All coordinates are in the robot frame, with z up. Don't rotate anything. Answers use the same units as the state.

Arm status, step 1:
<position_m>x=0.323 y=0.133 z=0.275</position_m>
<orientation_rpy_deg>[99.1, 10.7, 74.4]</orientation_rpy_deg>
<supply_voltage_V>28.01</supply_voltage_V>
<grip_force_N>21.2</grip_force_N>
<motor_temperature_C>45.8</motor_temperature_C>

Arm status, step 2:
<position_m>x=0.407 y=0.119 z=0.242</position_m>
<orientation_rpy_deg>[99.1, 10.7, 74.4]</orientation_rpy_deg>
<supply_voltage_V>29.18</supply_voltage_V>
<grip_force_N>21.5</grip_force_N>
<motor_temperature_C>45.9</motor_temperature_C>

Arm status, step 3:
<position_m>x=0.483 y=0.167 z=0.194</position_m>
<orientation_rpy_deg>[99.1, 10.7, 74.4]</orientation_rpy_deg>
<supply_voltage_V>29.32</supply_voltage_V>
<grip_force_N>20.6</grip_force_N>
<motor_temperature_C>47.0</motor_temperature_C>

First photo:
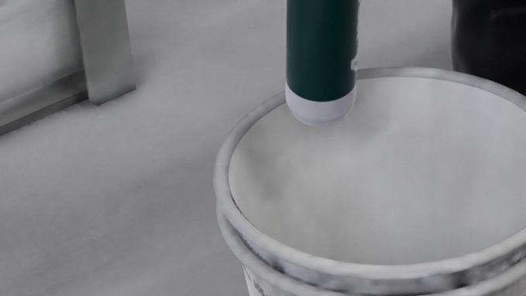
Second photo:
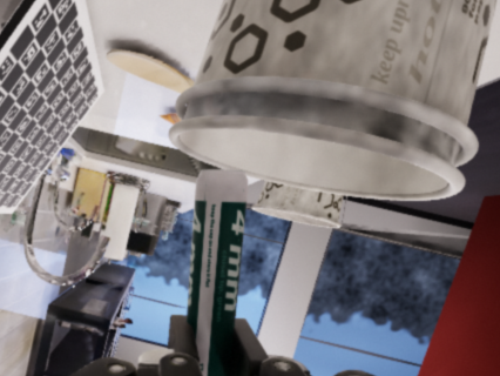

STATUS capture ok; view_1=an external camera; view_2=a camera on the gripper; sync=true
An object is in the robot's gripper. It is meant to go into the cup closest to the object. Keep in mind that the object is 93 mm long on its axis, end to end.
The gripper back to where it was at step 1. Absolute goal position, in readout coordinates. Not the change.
x=0.323 y=0.133 z=0.275
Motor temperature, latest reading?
47.0 C
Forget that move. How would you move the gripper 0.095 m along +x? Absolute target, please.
x=0.578 y=0.167 z=0.194
